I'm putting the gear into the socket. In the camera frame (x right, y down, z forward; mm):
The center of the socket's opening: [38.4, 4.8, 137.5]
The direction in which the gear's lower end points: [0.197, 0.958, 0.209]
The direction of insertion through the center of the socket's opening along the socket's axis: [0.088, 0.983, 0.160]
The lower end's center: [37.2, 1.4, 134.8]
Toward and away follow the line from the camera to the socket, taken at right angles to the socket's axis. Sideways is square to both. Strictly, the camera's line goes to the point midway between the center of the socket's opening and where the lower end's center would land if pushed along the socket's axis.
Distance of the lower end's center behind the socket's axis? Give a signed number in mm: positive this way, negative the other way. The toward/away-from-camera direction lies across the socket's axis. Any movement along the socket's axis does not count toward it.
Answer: -2.3
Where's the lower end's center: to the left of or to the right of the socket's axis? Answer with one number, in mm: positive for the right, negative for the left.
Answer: -0.3
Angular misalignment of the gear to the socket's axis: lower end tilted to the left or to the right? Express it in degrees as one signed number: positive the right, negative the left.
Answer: +5
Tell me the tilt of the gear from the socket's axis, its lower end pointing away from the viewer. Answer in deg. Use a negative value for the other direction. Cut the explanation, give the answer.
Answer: +5
